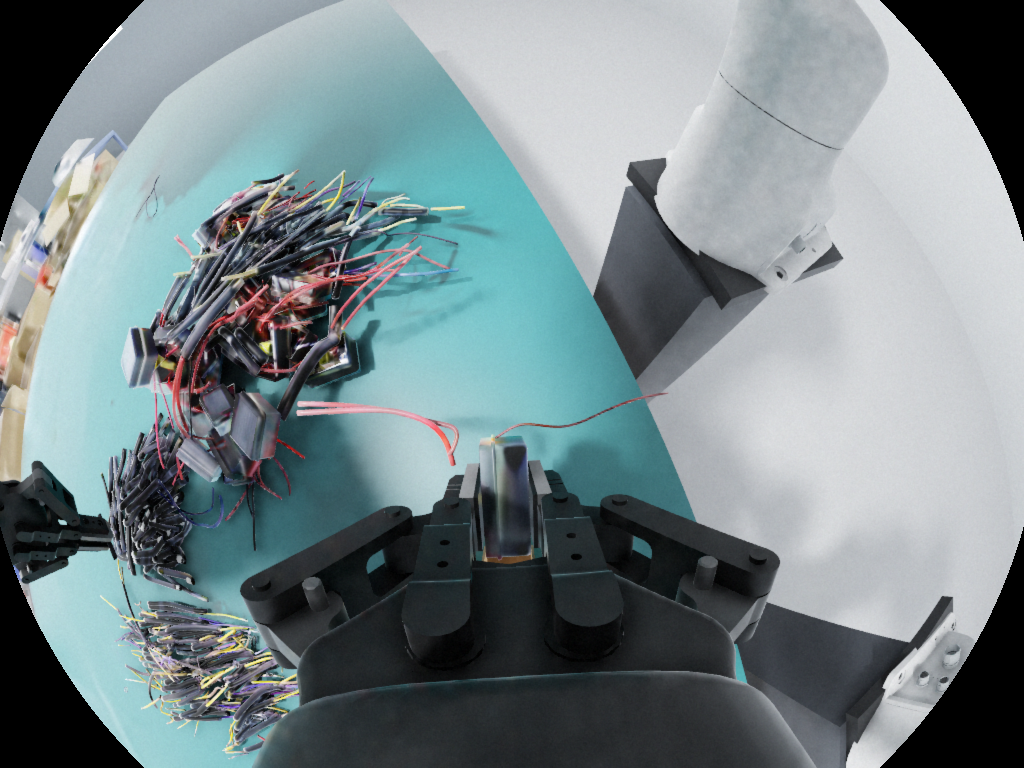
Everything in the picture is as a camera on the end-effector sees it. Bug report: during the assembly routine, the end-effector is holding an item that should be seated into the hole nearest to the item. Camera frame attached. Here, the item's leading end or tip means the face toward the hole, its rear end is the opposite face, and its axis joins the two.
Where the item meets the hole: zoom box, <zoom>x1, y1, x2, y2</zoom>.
<zoom>350, 360, 660, 670</zoom>
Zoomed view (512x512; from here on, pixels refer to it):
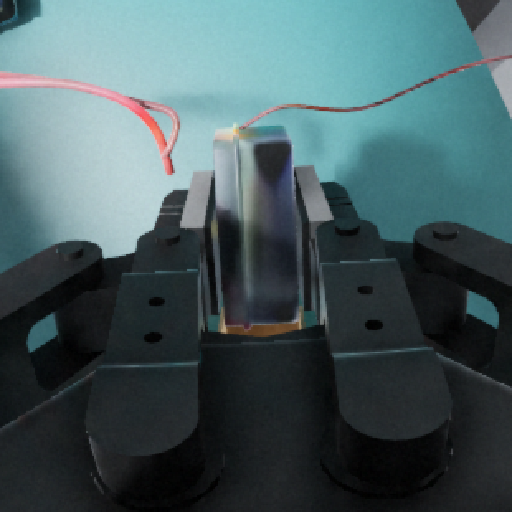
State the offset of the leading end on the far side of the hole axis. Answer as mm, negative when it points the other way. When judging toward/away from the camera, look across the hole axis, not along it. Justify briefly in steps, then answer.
Leading end at [259, 310], hole at [261, 332]
Gap along the axis ≈ 10.0 mm
Pushed straight in, it lands at [261, 342]
Its miss has a component of 10.0 px to the near side
Scale that way ≈ 1.85 px/mm
Offset = 10.0 / 1.85 = 5.4 mm
Final answer: -5.4
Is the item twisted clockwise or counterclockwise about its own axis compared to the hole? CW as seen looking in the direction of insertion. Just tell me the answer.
counterclockwise
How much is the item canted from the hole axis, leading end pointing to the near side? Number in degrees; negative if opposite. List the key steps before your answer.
If it were straight, the item would be seen about 62° from end-on
It's seen about 64° from end-on
Its rear end leans 64 - 62 = 2° to the far side, so its leading end points to the near side
Final answer: 2
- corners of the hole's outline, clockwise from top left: [225, 307], [298, 305], [304, 360], [216, 363]
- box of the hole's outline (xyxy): [216, 305, 304, 363]
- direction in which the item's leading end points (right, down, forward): [0.05, 1.00, 0.00]
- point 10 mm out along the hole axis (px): [259, 300]
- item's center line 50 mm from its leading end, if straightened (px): [250, 120]
